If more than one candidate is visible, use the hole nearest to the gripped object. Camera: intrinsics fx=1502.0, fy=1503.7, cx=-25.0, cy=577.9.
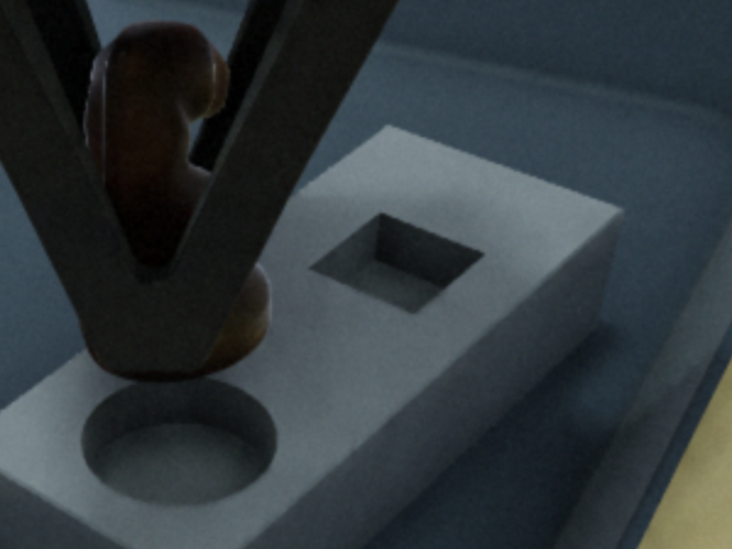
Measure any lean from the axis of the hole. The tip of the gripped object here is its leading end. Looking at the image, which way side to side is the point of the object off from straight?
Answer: Right
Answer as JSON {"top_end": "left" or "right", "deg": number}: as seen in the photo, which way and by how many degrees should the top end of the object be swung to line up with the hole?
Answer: {"top_end": "right", "deg": 7.4}
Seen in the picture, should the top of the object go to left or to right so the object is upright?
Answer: right
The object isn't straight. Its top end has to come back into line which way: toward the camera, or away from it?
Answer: toward
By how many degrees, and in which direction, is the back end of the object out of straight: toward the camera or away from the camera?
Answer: 5.2°, away from the camera
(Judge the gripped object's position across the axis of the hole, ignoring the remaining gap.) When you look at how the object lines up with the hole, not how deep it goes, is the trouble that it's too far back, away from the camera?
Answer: Yes
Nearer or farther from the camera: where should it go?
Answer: nearer
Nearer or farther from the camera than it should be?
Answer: farther
